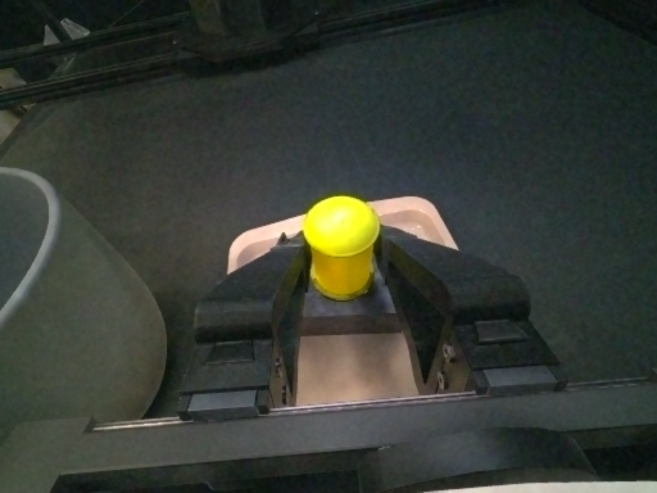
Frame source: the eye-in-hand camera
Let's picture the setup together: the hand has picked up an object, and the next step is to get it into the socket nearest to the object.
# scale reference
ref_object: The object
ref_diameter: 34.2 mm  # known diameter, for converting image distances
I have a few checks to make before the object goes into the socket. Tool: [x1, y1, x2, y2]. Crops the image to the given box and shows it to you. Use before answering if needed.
[240, 160, 410, 330]
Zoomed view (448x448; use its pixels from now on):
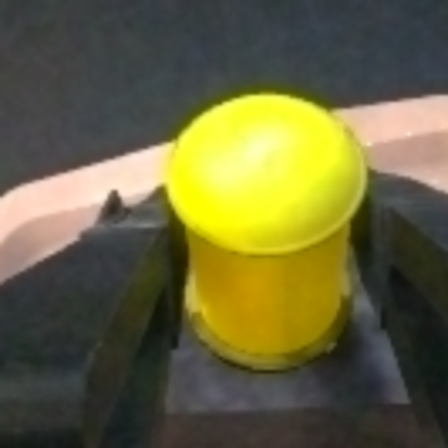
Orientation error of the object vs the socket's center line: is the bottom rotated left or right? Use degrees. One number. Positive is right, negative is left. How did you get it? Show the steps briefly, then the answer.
Bottom at (269, 294)
30 mm back along its center line: (266, 208)
If it were straight, that would be at (253, 206)
The difference has a component of 12.8 px right
At about 5.67 px/mm, that's 12.8 / 5.67 = 2.3 mm
Its upper end leans asin(2.3 / 30) = 4° that way, so its bottom points left
Answer: -4
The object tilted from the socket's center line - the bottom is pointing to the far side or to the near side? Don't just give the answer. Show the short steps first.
If it were straight, the object would be seen about 31° from end-on
It's seen about 30° from end-on
Its upper end leans 31 - 30 = 1° to the near side, so its bottom points to the far side
Answer: Far side
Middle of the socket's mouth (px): (270, 297)
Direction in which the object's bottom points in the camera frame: [0.05, 0.57, 0.82]
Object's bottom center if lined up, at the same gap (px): (268, 285)
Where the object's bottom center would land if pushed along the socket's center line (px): (271, 305)
